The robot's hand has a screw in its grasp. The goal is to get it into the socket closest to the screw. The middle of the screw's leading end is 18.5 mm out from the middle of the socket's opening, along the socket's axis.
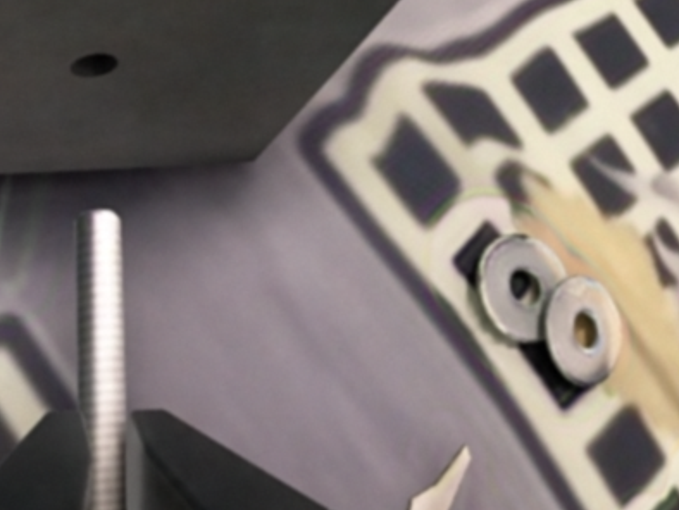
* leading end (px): (97, 214)
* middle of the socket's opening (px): (94, 65)
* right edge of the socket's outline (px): (118, 61)
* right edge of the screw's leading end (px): (120, 213)
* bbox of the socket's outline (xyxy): [69, 53, 118, 77]
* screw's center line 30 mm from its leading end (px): (102, 467)
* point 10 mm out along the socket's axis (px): (106, 138)
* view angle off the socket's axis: 62.6 degrees
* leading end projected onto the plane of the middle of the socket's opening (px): (75, 78)
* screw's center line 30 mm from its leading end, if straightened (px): (134, 463)
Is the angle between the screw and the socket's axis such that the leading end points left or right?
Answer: right
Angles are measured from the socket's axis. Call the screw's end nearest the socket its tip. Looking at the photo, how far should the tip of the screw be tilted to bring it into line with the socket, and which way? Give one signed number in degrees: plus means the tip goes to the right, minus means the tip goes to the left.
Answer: -7.0°
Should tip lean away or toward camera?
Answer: away
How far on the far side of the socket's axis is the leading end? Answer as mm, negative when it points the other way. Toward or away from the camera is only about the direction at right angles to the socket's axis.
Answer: 2.5
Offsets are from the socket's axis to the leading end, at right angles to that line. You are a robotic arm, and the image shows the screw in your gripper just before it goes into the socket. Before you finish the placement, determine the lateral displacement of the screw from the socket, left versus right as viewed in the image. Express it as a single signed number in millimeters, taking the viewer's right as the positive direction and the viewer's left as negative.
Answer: -2.6 mm
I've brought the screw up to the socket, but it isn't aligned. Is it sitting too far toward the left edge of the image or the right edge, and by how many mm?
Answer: The left edge, 2.6 mm
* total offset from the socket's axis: 3.6 mm
